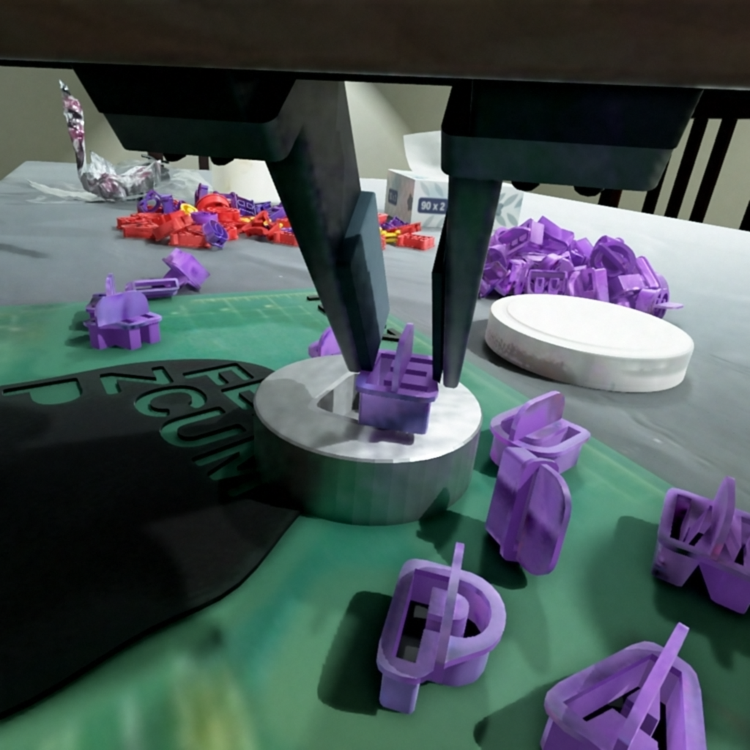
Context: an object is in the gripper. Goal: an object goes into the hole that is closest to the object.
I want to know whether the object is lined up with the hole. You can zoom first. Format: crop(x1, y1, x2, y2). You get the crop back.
crop(270, 250, 530, 510)
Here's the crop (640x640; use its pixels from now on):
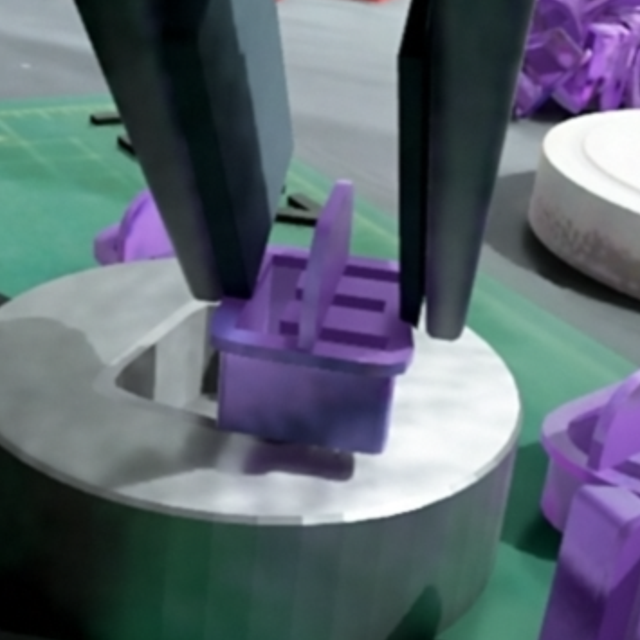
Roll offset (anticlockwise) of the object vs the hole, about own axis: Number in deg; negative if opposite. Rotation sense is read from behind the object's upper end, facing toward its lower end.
11.4
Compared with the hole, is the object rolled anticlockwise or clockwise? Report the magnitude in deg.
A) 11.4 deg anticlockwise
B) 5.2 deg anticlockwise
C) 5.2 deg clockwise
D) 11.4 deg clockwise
A
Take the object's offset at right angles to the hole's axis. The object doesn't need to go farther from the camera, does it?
Yes, it does.
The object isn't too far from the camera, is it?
No, it isn't.
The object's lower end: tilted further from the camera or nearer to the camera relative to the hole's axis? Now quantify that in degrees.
0.7 deg further
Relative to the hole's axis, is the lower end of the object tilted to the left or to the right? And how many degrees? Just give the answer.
0.9 deg right
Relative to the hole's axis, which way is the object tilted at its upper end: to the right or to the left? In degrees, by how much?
0.9 deg left
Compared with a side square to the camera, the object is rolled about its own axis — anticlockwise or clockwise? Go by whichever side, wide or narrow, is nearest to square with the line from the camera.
clockwise
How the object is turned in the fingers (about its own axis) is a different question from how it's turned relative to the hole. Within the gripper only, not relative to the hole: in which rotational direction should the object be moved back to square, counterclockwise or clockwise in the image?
Clockwise
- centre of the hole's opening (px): (243, 361)
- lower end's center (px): (316, 390)
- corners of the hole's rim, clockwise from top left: (100, 385), (208, 299), (371, 340), (287, 439)
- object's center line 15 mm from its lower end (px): (328, 269)
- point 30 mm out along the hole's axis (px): (264, 128)
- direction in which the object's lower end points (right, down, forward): [-0.07, 0.90, 0.42]
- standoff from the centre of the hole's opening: 4 mm
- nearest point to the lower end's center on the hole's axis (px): (246, 334)
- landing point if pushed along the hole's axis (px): (313, 420)
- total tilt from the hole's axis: 1.2 deg
